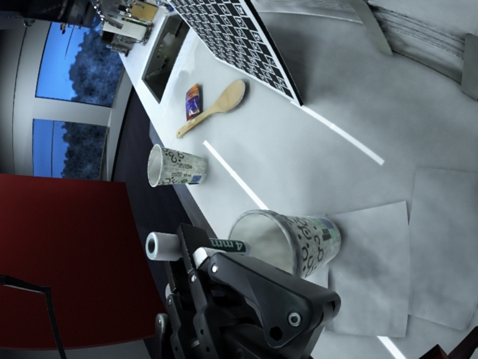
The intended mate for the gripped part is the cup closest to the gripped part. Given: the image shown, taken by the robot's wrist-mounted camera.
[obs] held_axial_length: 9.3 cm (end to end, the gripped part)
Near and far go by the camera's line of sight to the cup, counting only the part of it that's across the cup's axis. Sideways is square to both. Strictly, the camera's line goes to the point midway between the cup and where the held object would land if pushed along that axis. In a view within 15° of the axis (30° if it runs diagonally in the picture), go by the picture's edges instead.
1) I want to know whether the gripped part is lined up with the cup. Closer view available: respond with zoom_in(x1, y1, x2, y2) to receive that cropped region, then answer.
zoom_in(150, 159, 350, 359)
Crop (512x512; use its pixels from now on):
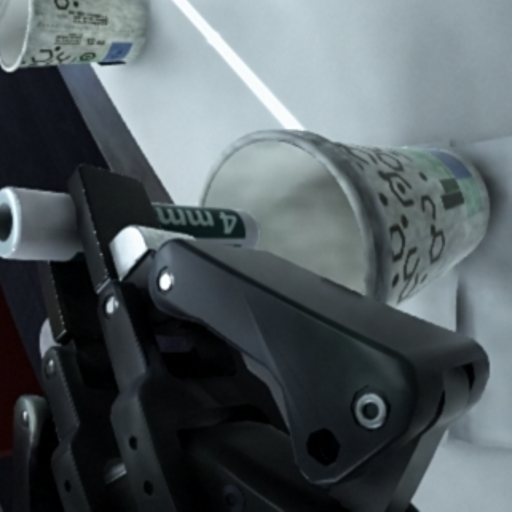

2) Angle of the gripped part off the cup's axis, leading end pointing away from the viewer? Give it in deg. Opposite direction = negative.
10.7

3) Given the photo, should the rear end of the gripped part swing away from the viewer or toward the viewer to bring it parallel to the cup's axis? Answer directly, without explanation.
away

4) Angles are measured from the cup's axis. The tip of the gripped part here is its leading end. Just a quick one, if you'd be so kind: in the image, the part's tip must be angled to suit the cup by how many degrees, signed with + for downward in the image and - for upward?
-7.2°

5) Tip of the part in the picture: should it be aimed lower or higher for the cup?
higher

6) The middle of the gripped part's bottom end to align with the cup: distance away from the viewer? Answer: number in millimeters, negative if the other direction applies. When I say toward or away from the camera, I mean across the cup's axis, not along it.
-2

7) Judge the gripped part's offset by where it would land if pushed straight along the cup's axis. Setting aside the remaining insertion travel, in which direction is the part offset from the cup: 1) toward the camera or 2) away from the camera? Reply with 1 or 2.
2
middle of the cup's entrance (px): (268, 253)
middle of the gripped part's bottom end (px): (244, 234)
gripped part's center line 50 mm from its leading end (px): (134, 231)
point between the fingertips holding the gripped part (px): (86, 207)
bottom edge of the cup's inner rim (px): (294, 364)
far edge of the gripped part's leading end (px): (227, 237)
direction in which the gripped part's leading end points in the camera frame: [0.65, 0.24, 0.72]
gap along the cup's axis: 8 mm
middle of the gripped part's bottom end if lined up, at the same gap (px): (253, 257)
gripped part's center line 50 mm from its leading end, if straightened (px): (120, 256)
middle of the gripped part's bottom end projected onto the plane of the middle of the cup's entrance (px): (259, 231)
